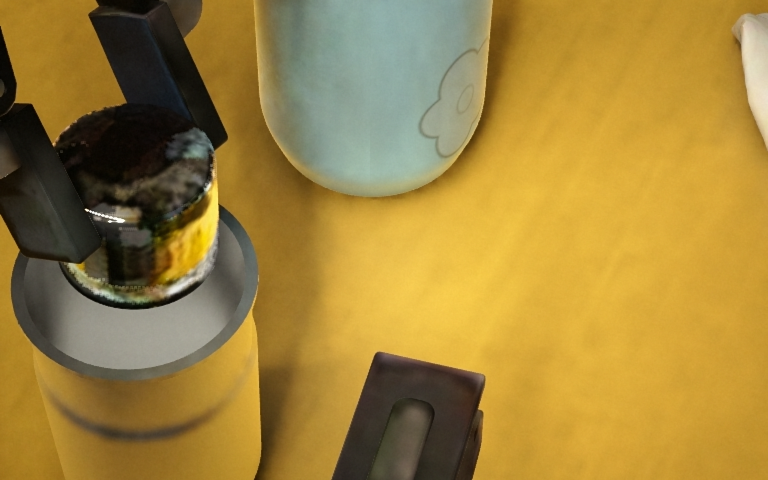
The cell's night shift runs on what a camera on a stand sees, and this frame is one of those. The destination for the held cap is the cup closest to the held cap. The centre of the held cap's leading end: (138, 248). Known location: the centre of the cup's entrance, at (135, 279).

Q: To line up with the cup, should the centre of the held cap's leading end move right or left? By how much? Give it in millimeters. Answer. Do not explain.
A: Left, 2 mm
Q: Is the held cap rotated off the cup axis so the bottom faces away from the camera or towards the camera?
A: Towards
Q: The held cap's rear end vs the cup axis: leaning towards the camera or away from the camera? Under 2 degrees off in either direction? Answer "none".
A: Away
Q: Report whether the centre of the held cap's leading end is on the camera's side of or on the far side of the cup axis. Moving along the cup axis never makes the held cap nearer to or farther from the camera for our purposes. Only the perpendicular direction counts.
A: Far side
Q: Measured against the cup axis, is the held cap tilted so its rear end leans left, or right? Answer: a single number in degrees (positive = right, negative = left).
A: +1.5
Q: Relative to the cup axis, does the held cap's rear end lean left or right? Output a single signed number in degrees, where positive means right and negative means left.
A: +1.5
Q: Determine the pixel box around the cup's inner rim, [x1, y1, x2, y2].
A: [25, 193, 245, 371]
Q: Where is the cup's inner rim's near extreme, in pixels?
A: (149, 370)
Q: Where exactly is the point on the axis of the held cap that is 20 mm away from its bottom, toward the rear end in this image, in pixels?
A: (132, 190)
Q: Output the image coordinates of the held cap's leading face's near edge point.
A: (148, 310)
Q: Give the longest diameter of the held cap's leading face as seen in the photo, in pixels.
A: 163 px
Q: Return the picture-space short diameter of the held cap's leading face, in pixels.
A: 121 px
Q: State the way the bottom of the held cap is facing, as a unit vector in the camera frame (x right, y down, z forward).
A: [-0.03, 0.65, 0.76]
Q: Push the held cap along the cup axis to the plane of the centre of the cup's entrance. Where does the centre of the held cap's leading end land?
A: (141, 266)
